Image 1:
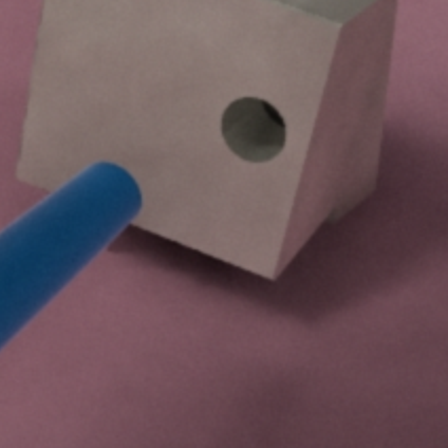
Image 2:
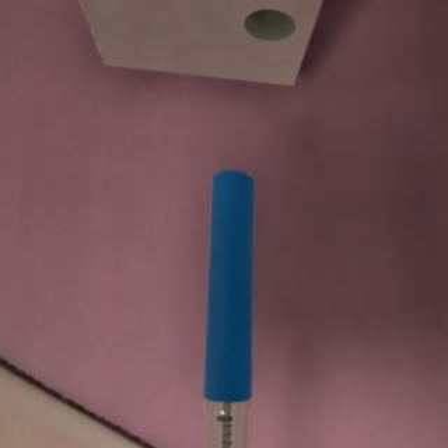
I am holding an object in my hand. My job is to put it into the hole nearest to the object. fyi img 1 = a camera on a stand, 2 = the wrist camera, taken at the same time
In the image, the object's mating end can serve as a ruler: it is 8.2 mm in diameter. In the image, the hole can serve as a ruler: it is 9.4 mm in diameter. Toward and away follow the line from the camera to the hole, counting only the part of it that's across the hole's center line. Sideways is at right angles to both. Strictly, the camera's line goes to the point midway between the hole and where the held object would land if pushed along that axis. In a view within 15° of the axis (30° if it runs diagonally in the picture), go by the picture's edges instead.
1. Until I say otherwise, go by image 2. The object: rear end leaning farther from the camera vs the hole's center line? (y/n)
yes
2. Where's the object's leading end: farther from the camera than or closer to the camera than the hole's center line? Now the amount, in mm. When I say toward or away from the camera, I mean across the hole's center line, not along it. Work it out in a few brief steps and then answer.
Image 2: leading end at (233, 174), hole at (269, 26)
Image 1: leading end at (113, 190), hole at (253, 130)
Let g be the gap along the axis, d the offset away from image 2's camera, and s the offset to the right in image 2
s ≈ -5.6 mm
In image 2 it looks 23.3 mm out along the axis: 0.85 g + 0.52 d + 0.02 s = 23.3
In image 1 it looks -4.8 mm across the axis (down is positive): 0.59 d + 0.8 s = -4.8
Solving: g = 27.9 mm, d = -0.5 mm
=> 0.5 mm closer
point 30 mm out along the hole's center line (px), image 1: (148, 217)
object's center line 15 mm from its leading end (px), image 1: (38, 254)
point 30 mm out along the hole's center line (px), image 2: (263, 190)
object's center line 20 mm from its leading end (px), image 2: (230, 285)
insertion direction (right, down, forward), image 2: [0.04, -1.00, -0.01]
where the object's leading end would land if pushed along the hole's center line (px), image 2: (239, 21)
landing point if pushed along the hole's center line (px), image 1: (215, 115)
